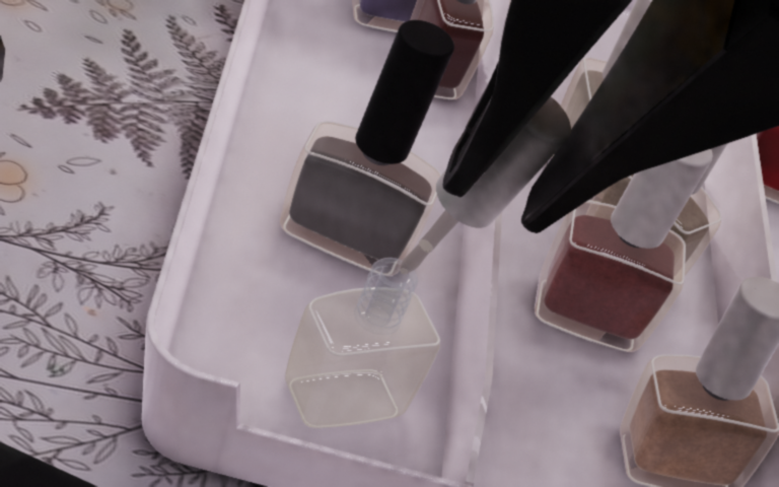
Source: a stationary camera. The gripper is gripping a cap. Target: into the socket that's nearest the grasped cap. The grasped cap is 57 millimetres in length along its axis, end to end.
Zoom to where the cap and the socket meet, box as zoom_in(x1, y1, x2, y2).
zoom_in(360, 180, 530, 350)
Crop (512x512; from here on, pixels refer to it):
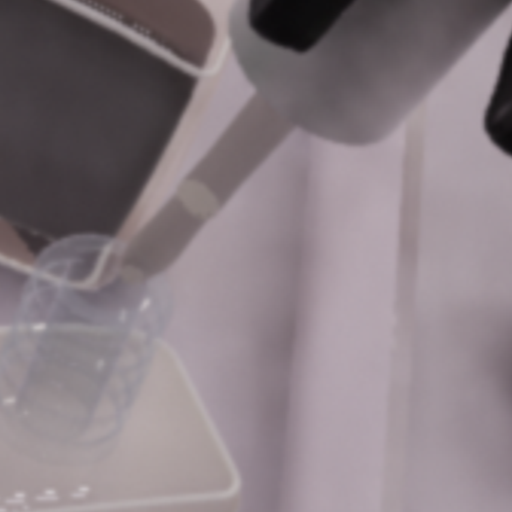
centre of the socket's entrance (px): [107, 280]
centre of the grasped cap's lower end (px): [131, 275]
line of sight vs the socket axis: 48°
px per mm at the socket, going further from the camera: 8.6
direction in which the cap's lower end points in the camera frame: [-0.50, 0.59, 0.64]
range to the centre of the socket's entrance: 35.4 cm
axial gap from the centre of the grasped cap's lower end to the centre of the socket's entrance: 2 mm
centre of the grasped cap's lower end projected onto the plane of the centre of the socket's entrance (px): [125, 290]
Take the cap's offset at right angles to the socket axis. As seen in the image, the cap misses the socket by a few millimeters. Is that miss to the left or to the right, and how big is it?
To the right, 2 mm
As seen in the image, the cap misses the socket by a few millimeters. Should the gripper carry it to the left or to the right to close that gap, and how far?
To the left, 2 mm
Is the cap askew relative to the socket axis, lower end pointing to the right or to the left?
left
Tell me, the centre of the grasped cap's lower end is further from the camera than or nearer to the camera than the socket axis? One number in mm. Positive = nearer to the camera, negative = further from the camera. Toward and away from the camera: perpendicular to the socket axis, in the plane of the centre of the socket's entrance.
0
